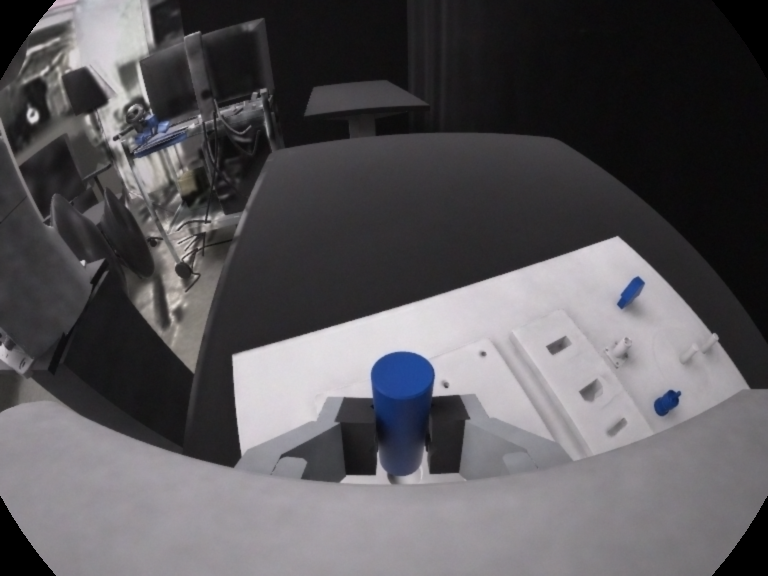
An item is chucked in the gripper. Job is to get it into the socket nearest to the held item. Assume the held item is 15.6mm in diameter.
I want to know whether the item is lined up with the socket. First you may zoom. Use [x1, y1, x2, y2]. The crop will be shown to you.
[290, 350, 480, 540]
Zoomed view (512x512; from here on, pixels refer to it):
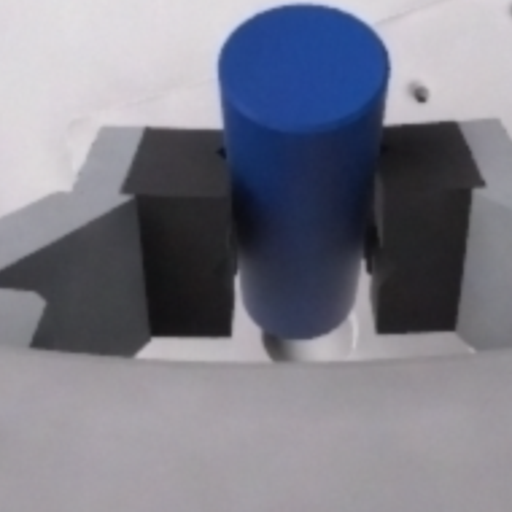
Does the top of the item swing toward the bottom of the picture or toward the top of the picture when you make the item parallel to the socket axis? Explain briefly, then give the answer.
Leading end at (298, 290)
30 mm back along its center line: (301, 175)
If it were straight, that would be at (303, 232)
The difference has a component of 59.7 px toward the top of the picture
At about 8.83 px/mm, that's 59.7 / 8.83 = 6.8 mm
Its top leans asin(6.8 / 30) = 13° that way, so its leading end points toward the bottom of the picture
So: down
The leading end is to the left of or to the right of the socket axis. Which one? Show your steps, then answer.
Leading end at (298, 290), socket at (309, 330)
Gap along the axis ≈ 35.5 mm
Pushed straight in, it lands at (295, 329)
Its miss has a component of 13.7 px left
Scale that way ≈ 5.75 px/mm
Offset = 13.7 / 5.75 = 2.4 mm
So: left
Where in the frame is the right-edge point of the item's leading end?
(356, 288)
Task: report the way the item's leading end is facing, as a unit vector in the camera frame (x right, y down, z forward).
[0.03, 0.84, 0.54]
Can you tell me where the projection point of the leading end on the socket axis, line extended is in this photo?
(316, 291)
